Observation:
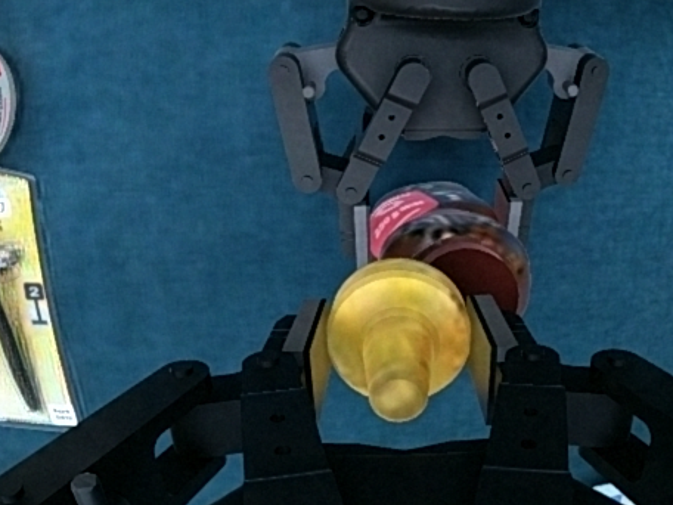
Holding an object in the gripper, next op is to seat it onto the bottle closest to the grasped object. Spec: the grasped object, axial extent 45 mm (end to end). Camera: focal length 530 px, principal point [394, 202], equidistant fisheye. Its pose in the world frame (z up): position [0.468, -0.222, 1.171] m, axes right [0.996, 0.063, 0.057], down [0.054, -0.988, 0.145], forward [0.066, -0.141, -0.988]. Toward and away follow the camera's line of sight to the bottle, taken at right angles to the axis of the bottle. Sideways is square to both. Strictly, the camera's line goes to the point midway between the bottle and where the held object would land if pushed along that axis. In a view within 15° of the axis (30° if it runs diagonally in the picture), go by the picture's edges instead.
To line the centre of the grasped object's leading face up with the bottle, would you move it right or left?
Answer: Right
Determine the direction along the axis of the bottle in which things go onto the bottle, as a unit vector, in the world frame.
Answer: [0.00, 0.00, -1.00]
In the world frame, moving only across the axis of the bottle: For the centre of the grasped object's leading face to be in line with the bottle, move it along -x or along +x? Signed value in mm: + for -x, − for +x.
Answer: -23
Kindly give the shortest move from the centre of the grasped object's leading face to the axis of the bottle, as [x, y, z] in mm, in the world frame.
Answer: [23.2, 3.4, 0.0]
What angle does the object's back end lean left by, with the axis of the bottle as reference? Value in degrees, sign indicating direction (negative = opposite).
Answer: 3
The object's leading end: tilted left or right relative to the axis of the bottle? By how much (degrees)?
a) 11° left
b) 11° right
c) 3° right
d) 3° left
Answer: c
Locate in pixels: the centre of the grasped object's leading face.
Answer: [398, 322]
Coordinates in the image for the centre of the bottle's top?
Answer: [466, 301]
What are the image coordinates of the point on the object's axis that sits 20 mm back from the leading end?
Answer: [398, 349]
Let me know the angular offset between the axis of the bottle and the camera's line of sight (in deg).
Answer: 22
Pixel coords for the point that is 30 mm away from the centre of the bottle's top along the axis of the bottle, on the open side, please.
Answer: [485, 336]
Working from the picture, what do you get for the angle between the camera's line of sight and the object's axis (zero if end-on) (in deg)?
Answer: 21
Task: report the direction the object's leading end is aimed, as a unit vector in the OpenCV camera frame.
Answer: [0.00, -0.14, 0.99]
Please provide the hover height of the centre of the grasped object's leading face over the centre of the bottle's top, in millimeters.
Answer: 12
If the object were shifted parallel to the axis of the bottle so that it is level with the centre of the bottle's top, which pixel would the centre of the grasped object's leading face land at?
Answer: [395, 309]
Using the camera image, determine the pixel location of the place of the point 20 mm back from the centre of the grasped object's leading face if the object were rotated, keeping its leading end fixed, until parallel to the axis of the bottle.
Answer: [403, 349]
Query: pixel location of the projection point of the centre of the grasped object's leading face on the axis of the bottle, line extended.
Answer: [473, 314]
